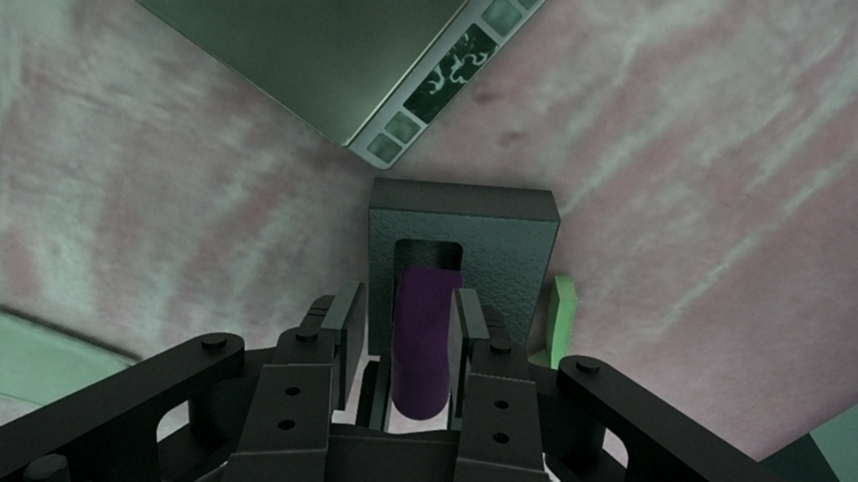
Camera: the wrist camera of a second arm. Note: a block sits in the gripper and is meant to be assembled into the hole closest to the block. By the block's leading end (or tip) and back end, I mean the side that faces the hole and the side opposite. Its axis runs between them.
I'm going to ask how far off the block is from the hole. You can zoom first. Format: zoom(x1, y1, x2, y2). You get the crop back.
zoom(270, 180, 530, 440)
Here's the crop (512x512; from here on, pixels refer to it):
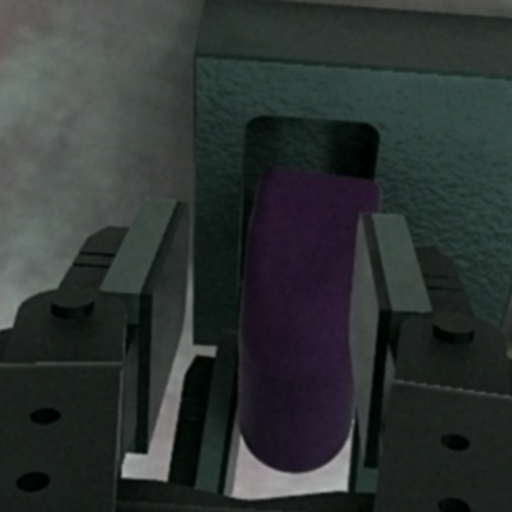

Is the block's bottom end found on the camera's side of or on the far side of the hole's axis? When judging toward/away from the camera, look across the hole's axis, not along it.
Far side

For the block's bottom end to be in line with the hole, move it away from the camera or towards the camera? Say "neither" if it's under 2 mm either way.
Towards

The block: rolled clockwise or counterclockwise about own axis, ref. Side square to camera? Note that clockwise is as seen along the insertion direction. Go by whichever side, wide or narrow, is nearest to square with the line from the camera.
Counterclockwise

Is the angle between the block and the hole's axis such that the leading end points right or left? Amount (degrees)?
5 degrees right

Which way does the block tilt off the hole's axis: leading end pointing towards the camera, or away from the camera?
Towards

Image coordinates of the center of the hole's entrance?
[303, 228]

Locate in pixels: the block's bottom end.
[314, 266]

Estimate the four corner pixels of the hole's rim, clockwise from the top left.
[244, 113], [382, 123], [352, 325], [235, 317]

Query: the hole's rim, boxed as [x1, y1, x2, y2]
[235, 113, 382, 325]

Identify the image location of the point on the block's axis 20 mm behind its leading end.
[304, 335]

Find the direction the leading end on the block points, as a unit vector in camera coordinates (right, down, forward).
[0.11, -0.66, 0.74]

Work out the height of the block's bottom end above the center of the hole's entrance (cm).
0.81

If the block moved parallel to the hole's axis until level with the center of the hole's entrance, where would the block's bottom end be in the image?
[314, 243]

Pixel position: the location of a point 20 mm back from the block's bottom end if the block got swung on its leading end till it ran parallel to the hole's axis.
[312, 331]

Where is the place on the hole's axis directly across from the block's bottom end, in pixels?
[302, 251]
